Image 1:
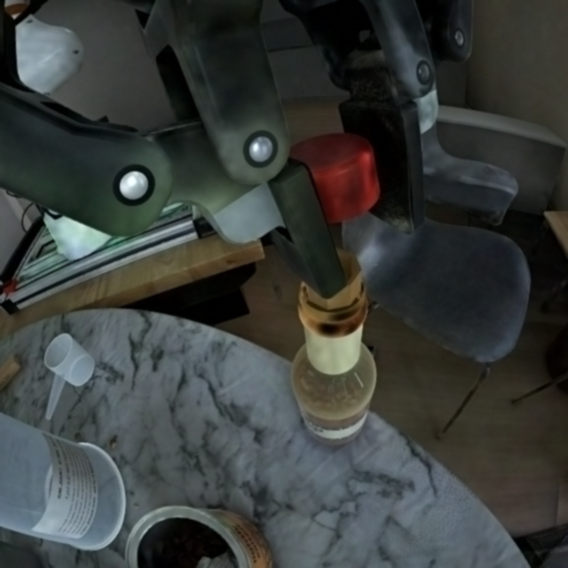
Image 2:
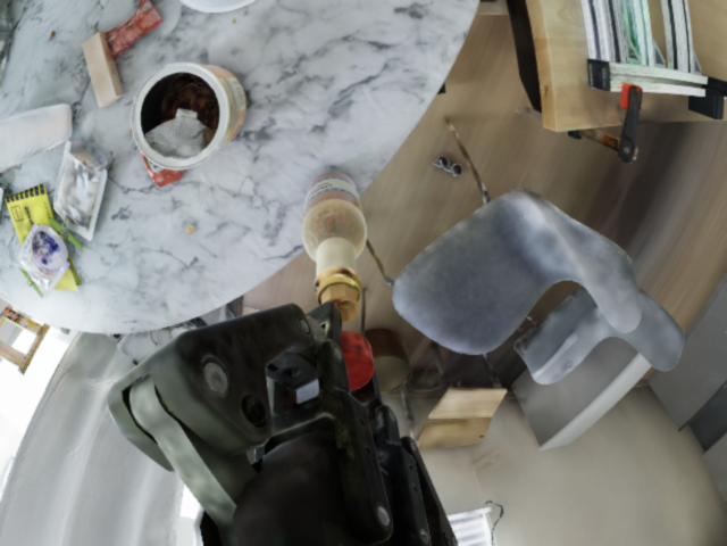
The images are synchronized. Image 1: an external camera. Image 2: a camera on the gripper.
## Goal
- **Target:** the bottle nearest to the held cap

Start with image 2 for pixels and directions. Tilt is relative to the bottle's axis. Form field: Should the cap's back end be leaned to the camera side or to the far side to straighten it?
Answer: The back end should be leaned 9° to the far side.
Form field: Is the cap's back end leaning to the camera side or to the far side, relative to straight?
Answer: The back end leans 9° to the camera side.
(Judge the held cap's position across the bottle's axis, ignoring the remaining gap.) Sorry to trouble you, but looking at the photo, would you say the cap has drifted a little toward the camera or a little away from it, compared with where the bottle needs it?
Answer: away
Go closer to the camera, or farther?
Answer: Closer.
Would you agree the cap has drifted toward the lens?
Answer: No
